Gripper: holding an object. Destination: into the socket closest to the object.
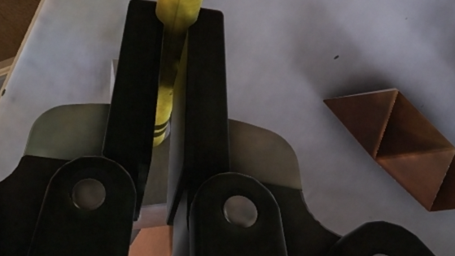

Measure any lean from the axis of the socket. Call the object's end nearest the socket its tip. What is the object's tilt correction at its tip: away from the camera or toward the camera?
The tip needs 4° away from the camera.

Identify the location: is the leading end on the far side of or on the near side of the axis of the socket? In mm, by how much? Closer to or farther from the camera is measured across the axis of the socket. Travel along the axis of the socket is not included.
3 mm to the near side

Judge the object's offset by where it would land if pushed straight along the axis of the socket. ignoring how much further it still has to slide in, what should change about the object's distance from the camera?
make it farther
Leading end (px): [149, 134]
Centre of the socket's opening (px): [152, 126]
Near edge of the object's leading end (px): [146, 147]
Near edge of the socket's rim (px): [147, 142]
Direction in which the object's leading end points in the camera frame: [-0.11, 0.56, 0.82]
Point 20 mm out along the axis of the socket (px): [160, 93]
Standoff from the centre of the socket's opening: 1 mm
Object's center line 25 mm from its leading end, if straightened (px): [160, 92]
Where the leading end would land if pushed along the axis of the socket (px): [149, 135]
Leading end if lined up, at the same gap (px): [152, 124]
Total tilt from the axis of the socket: 4°
